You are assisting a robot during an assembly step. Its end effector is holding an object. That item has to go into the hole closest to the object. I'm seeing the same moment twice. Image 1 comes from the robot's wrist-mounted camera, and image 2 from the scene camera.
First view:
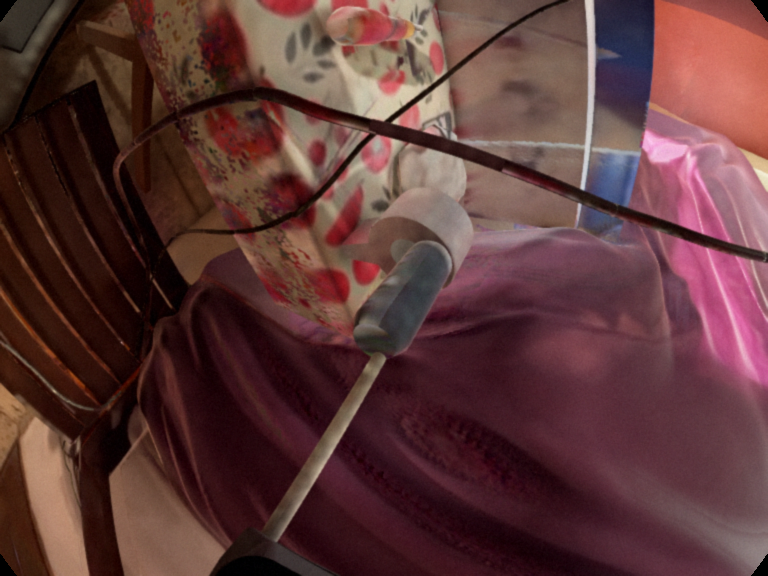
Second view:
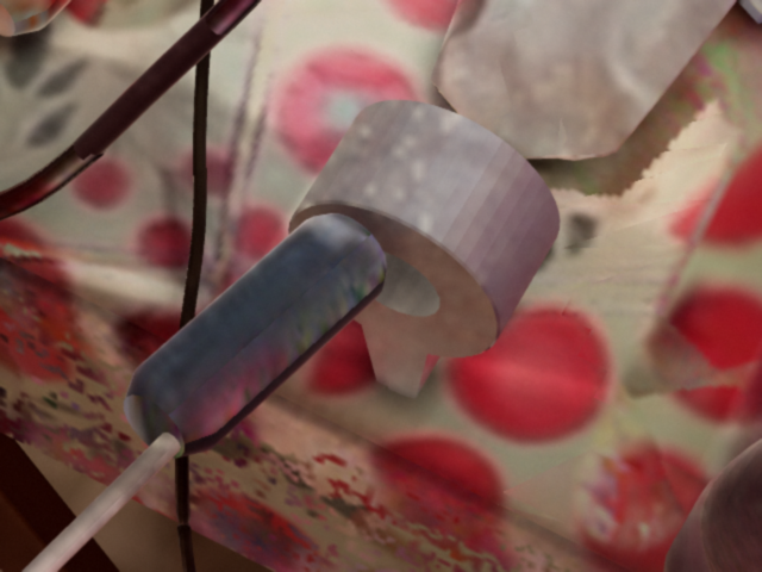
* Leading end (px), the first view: (432, 257)
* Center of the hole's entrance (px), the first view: (409, 257)
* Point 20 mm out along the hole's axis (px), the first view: (391, 282)
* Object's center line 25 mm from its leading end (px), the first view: (415, 284)
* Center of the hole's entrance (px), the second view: (392, 282)
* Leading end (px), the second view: (356, 245)
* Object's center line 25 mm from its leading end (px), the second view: (281, 315)
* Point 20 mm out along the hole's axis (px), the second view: (348, 353)
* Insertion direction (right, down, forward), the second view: [0.47, -0.76, 0.46]
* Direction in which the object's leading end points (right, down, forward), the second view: [0.62, -0.58, 0.53]
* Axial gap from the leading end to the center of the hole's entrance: 5.0 mm
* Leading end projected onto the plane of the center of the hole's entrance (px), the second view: (367, 227)
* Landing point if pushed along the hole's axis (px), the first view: (436, 250)
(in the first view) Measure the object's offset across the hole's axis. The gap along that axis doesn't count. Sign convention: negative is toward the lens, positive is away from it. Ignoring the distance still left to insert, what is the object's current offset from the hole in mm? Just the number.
-15.9
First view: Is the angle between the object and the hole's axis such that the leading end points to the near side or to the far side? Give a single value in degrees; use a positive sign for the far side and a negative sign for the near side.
13.8
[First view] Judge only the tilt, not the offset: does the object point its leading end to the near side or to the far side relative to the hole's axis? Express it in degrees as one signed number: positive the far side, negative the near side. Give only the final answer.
13.8
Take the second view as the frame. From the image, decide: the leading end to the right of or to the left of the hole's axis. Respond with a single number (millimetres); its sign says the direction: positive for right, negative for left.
-10.6
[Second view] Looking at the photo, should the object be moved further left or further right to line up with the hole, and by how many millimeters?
Further right, 10.6 mm
